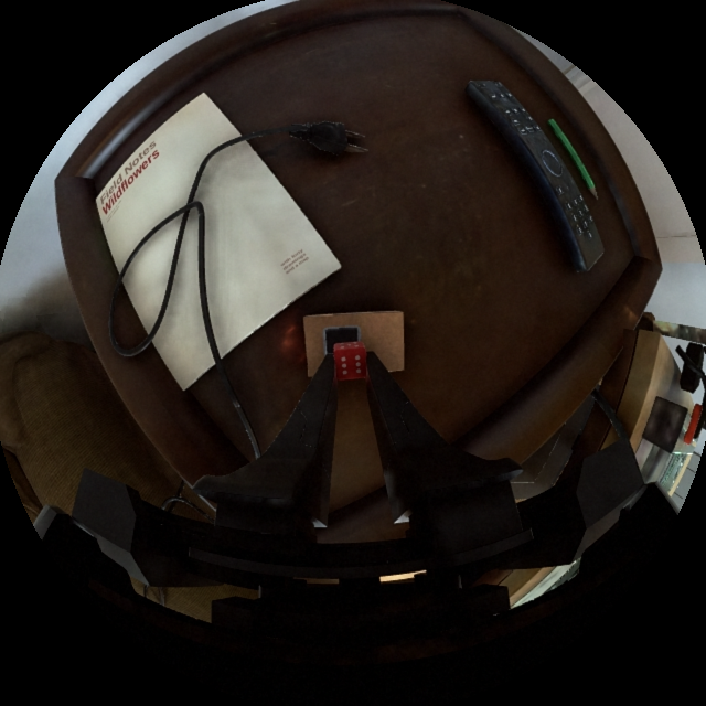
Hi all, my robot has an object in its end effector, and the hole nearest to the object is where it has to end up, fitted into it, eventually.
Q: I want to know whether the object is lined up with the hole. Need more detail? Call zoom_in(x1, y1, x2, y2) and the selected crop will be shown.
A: zoom_in(280, 290, 400, 410)
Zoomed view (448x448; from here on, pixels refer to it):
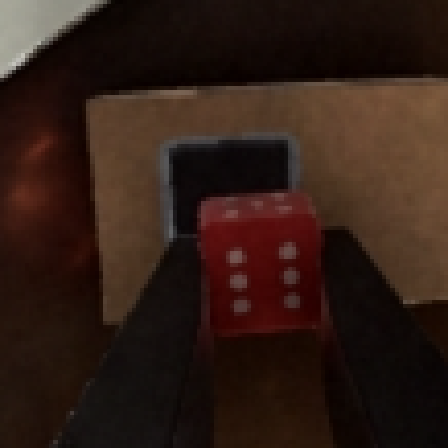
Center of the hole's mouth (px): (232, 205)
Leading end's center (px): (258, 245)
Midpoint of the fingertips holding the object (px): (251, 261)
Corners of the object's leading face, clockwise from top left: (198, 197), (307, 186), (315, 290), (209, 301)
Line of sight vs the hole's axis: 9°
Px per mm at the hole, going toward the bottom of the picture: 7.6
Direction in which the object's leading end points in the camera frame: [-0.07, -0.27, 0.96]
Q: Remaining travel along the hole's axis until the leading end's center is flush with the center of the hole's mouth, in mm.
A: Can't tell exactly when looking along the axis: about 0 to 6 mm. A look from the side would help.
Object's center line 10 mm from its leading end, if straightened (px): (261, 262)
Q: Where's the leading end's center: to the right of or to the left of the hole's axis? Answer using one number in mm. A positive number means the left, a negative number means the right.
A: -3.3
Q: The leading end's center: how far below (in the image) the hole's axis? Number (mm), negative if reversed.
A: 5.0
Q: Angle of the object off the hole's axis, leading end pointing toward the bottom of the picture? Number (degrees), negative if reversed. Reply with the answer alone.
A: -5
